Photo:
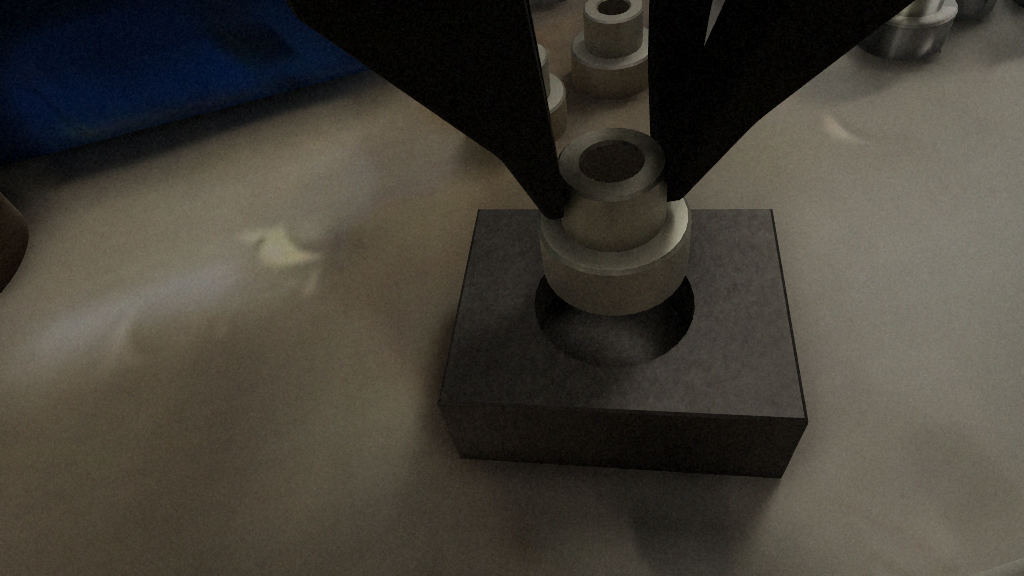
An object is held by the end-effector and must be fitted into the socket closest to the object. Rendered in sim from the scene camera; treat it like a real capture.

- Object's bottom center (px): [614, 258]
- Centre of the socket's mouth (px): [613, 299]
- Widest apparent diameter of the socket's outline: 160 px
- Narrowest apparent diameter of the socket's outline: 126 px
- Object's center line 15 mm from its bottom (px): [612, 205]
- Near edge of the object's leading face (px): [614, 315]
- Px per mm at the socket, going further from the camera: 3.7
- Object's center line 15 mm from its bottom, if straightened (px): [614, 206]
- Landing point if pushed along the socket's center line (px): [614, 289]
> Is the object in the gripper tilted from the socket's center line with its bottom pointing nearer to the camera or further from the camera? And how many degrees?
1 deg nearer
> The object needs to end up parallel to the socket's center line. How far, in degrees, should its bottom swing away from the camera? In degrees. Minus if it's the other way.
1
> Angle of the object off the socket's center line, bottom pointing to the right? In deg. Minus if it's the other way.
1
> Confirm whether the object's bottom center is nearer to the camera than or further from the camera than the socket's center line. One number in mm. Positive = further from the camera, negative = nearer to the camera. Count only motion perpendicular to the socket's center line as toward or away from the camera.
3
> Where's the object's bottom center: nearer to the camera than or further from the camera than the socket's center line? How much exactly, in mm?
3 mm further
